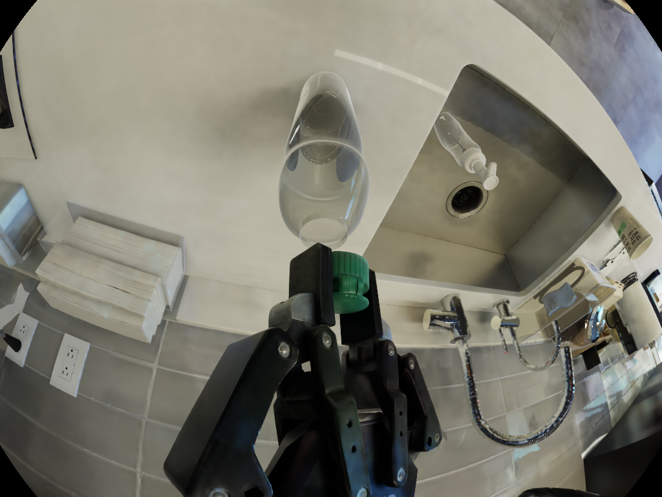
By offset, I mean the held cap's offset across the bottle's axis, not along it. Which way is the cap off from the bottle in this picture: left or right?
right

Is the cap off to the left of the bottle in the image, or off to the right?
It's off to the right.

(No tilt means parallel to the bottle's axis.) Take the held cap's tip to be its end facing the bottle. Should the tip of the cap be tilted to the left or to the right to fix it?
The tip should be tilted to the left.

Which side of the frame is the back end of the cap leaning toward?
Left

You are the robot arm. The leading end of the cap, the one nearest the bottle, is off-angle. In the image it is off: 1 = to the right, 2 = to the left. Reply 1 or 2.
1

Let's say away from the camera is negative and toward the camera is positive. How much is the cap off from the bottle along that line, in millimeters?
-11 mm

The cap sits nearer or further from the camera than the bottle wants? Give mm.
Further, 11 mm.

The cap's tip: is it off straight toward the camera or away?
Toward, by 11°.

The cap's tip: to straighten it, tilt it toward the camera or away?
Away, by 11°.

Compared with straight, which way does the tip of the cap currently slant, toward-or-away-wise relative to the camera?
Toward the camera
